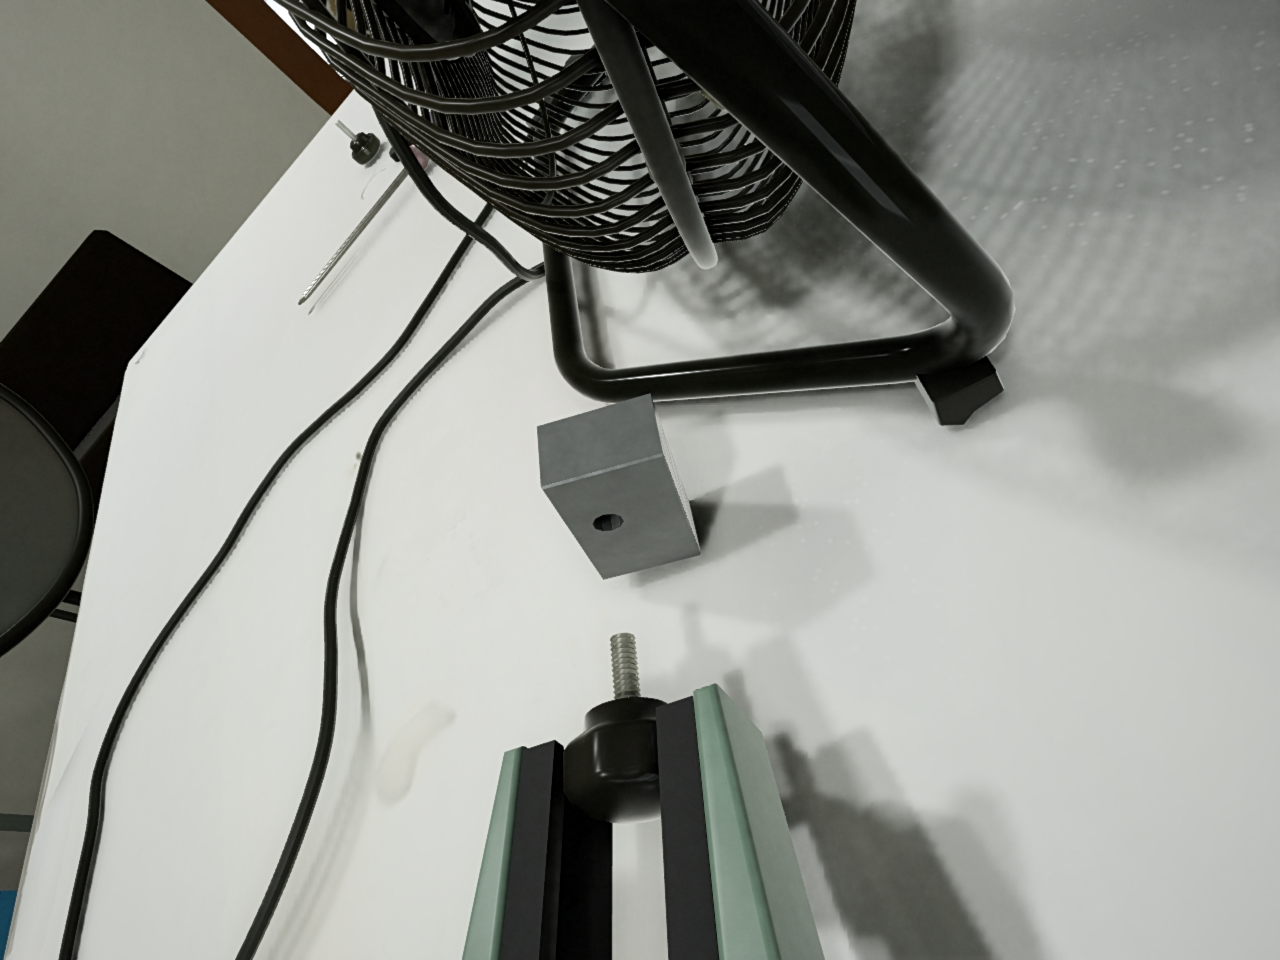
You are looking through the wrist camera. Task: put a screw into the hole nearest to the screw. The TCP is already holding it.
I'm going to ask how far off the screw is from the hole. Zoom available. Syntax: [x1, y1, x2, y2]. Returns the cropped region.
[410, 420, 750, 760]
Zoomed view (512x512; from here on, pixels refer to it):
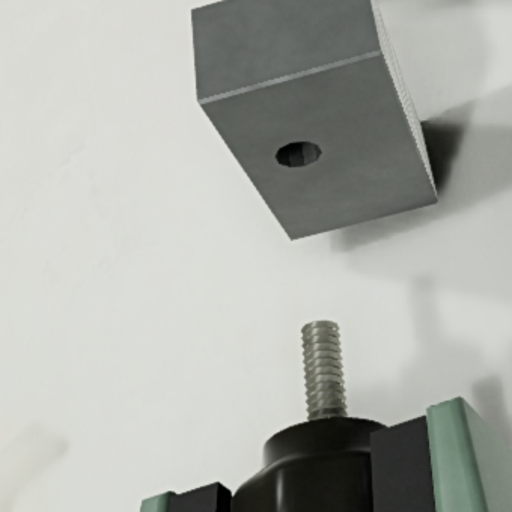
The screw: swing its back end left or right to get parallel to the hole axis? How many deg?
right, 3°
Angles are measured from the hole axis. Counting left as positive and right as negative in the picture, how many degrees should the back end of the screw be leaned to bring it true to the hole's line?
-3°
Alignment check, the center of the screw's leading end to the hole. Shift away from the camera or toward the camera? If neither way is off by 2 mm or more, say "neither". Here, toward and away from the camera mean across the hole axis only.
neither
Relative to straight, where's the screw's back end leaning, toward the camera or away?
It's leaning toward the camera.
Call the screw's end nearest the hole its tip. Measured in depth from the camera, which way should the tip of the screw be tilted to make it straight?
Toward the camera
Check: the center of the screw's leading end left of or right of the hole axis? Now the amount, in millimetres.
0 mm
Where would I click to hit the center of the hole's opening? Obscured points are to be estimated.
(298, 154)
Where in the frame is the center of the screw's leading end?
(320, 329)
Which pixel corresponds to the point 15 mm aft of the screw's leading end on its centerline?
(328, 429)
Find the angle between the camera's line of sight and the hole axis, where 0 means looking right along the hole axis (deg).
57°
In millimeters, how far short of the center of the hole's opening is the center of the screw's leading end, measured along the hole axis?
31 mm
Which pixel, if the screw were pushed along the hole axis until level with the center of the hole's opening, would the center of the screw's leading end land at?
(296, 153)
